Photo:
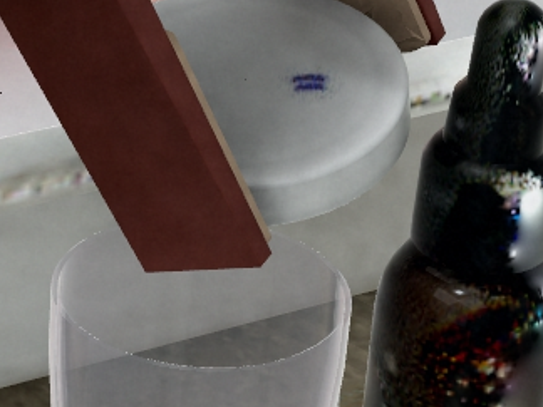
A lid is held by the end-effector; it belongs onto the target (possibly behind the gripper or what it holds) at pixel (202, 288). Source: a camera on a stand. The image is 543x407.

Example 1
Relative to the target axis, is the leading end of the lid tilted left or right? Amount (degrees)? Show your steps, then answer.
Leading end at (245, 121)
10 mm back along its center line: (244, 73)
If it were straight, that would be at (250, 66)
The difference has a component of 5.9 px left
At about 6.16 px/mm, that's 5.9 / 6.16 = 1.0 mm
Its top leans asin(1.0 / 10) = 6° that way, so its leading end points right
Final answer: Right, 6°
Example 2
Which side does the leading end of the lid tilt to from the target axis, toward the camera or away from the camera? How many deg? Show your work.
If it were straight, the lid would be seen about 63° from end-on
It's seen about 51° from end-on
Its top leans 63 - 51 = 12° toward the camera, so its leading end points away from the camera
Final answer: Away, 12°
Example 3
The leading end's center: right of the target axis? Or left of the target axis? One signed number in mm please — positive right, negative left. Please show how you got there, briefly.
Leading end at (245, 121), target at (202, 288)
Gap along the axis ≈ 26.7 mm
Pushed straight on, it lands at (233, 261)
Its miss has a component of 28.7 px right
Scale that way ≈ 5.99 px/mm
Offset = 28.7 / 5.99 = 4.8 mm
Final answer: 4.8
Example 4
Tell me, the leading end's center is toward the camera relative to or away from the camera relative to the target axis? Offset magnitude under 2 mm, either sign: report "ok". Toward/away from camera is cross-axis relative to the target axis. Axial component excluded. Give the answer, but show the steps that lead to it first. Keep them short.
Leading end at (245, 121), target at (202, 288)
Gap along the axis ≈ 26.7 mm
Pushed straight on, it lands at (233, 261)
Its miss has a component of 29.8 px away from the camera
Scale that way ≈ 3.03 px/mm
Offset = 29.8 / 3.03 = 9.8 mm
Final answer: Away
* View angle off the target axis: 59°
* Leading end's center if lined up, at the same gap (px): (214, 146)
